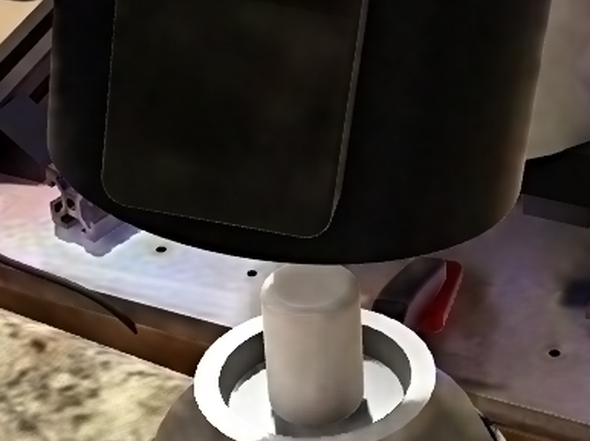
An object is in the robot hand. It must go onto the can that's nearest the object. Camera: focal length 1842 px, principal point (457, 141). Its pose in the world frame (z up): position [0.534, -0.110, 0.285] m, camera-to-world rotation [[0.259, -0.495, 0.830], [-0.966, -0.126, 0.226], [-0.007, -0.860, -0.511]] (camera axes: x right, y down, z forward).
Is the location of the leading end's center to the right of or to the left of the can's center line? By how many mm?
left, 1.6 mm

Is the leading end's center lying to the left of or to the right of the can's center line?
left

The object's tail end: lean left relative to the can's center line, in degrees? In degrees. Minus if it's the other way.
-9

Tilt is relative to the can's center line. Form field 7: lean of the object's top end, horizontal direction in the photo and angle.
Right, 9°

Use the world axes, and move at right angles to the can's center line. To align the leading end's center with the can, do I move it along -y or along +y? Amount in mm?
+y, 1.9 mm

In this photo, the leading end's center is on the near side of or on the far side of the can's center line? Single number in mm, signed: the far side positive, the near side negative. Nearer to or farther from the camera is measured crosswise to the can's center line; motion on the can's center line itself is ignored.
-9.3

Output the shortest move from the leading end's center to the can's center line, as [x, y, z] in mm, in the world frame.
[9.3, 1.9, 0.0]

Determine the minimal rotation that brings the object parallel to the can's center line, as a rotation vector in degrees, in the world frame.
[-7, -8, 0]

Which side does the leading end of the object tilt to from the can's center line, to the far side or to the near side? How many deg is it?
near side, 5 deg

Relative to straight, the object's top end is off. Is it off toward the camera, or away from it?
away
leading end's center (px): (287, 151)
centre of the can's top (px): (309, 283)
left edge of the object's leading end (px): (47, 132)
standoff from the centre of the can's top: 24.1 mm
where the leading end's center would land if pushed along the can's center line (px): (298, 330)
